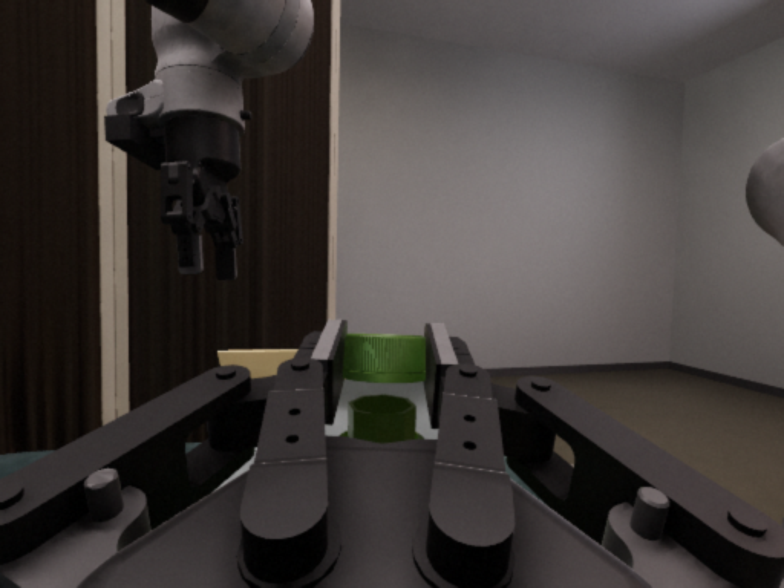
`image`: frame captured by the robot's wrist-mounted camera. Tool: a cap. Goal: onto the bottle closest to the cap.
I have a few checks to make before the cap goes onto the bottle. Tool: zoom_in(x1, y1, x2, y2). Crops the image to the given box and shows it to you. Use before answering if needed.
zoom_in(300, 320, 460, 480)
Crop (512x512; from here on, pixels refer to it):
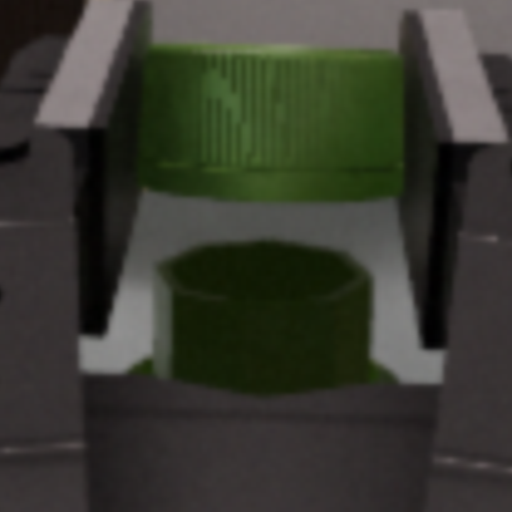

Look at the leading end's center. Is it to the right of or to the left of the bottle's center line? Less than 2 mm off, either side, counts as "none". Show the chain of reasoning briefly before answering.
Leading end at [270, 187], bottle at [263, 270]
Gap along the axis ≈ 9.6 mm
Pushed straight on, it lands at [268, 270]
Its miss has a component of 4.8 px to the right
Scale that way ≈ 8.81 px/mm
Offset = 4.8 / 8.81 = 0.5 mm
Final answer: none

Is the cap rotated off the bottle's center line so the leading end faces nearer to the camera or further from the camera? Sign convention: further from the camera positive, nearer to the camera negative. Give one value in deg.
-8

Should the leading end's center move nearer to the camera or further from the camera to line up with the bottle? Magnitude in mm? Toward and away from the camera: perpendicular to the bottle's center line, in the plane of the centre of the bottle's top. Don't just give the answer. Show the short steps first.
Leading end at [270, 187], bottle at [263, 270]
Gap along the axis ≈ 9.6 mm
Pushed straight on, it lands at [268, 270]
Its miss has a component of 0.4 px nearer to the camera
Scale that way ≈ 2.78 px/mm
Offset = 0.4 / 2.78 = 0.1 mm
Final answer: Further, 0.1 mm

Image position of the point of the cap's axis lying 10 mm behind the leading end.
[272, 97]

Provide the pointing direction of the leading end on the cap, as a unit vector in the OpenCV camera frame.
[-0.03, 1.00, -0.09]
